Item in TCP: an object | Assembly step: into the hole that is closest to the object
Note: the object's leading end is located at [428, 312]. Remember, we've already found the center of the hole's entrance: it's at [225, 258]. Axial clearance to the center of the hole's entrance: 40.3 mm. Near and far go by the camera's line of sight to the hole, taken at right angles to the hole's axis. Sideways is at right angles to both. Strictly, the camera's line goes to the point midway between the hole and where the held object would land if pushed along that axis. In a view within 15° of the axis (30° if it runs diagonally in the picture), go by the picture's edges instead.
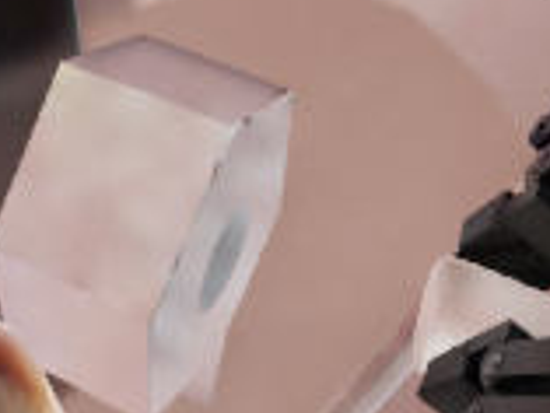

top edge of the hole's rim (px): [247, 202]
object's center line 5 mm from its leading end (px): [452, 321]
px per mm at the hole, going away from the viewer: 1.1
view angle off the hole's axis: 78 degrees
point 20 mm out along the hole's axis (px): [316, 304]
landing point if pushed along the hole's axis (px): [241, 214]
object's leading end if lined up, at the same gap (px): [408, 356]

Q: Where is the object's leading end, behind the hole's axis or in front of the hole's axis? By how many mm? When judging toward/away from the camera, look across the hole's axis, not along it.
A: Unclear from this view: probably between 10 mm in front and 4 mm behind. I'd look again from closer, or from another side.

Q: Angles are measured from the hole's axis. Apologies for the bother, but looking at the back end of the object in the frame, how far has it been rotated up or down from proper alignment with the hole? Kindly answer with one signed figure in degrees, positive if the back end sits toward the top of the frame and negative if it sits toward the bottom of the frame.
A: +10°

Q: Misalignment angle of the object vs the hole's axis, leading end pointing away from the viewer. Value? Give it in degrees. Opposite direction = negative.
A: -11
